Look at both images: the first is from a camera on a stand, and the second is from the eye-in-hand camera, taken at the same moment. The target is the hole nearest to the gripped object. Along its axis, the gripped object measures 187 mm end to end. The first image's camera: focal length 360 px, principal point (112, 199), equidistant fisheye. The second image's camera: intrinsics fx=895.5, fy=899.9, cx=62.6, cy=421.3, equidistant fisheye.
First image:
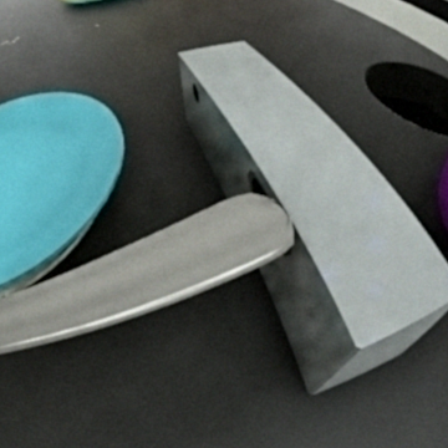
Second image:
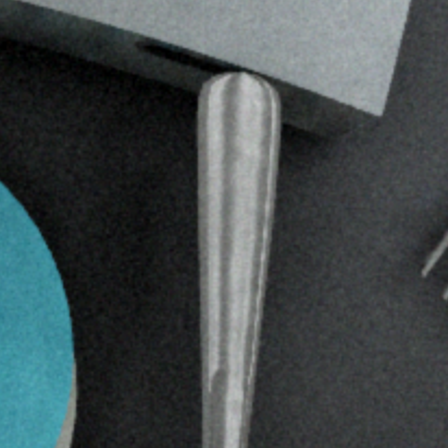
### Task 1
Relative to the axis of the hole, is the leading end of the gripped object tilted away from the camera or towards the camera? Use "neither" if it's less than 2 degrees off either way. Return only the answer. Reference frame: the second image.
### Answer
neither
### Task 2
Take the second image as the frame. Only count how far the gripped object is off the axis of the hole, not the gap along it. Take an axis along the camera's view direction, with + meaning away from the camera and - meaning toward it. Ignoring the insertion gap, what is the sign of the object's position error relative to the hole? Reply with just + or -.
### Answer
-
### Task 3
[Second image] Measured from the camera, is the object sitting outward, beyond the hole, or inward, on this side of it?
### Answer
Inward
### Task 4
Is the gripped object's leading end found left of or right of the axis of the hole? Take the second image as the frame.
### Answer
right
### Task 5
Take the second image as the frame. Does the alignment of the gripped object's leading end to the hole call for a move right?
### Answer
no
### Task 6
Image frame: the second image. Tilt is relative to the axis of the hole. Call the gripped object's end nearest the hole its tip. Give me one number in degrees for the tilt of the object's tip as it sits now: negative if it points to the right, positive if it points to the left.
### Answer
+14°
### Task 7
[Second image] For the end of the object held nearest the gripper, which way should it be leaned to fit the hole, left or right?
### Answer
left
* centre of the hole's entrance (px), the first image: (268, 210)
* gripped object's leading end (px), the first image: (281, 211)
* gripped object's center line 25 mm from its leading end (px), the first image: (164, 266)
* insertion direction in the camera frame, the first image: [0.97, -0.24, -0.06]
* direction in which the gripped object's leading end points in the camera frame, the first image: [0.92, -0.36, 0.13]
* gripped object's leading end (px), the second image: (240, 73)
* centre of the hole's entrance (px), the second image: (193, 62)
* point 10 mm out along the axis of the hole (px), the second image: (179, 108)
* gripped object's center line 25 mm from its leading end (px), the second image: (236, 203)
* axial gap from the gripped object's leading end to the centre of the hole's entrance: 2.0 mm
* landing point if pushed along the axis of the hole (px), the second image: (243, 63)
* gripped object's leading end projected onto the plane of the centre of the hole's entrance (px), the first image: (290, 208)
